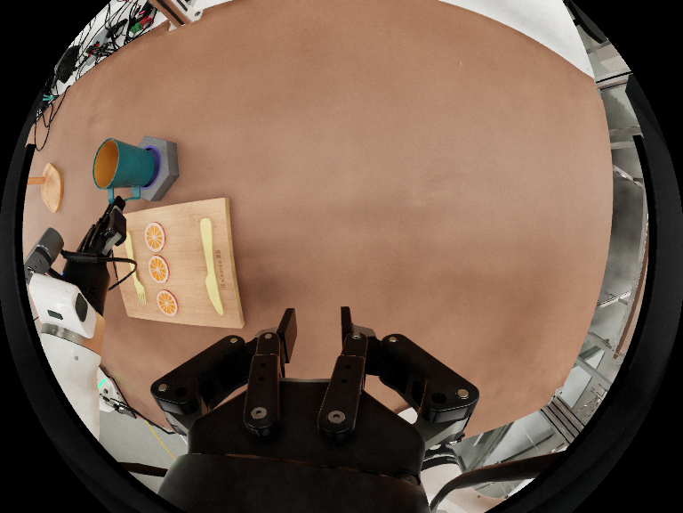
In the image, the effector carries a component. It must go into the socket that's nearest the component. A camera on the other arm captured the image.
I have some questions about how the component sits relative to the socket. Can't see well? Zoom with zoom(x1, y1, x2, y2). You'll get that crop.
zoom(80, 130, 180, 230)
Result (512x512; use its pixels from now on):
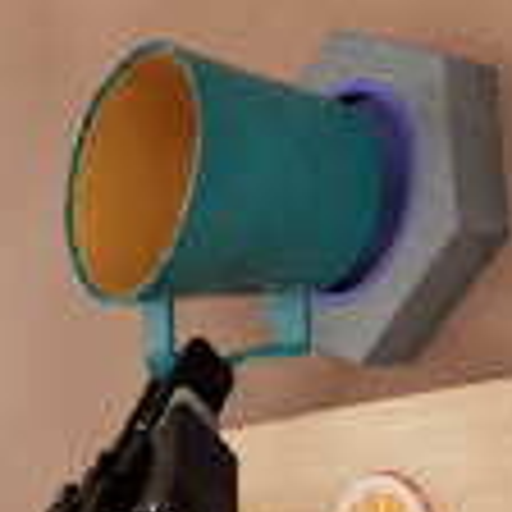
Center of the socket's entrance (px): (339, 192)
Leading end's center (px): (323, 197)
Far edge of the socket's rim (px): (279, 186)
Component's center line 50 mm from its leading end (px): (228, 185)
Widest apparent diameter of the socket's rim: 207 px
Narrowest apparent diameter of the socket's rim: 127 px
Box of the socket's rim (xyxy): [276, 92, 409, 294]
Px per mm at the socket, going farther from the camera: 1.7
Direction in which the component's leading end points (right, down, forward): [-0.03, -0.20, 0.98]
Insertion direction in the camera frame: [-0.03, -0.23, 0.97]

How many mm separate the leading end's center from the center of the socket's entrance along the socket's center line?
Can't tell exactly from this far: probably 0 to 45 mm. A closer look would help.
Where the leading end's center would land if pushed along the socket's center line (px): (328, 198)

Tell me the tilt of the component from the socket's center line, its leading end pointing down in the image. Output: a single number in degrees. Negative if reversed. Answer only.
1

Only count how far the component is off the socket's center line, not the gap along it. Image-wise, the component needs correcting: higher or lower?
Higher

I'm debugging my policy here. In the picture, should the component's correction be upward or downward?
Upward

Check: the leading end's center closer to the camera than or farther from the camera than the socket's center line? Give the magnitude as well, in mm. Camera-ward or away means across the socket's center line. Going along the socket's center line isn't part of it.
Can't tell exactly from this view: somewhere between 3.0 mm farther and 14.0 mm farther. I'd look again from closer, or from another side.
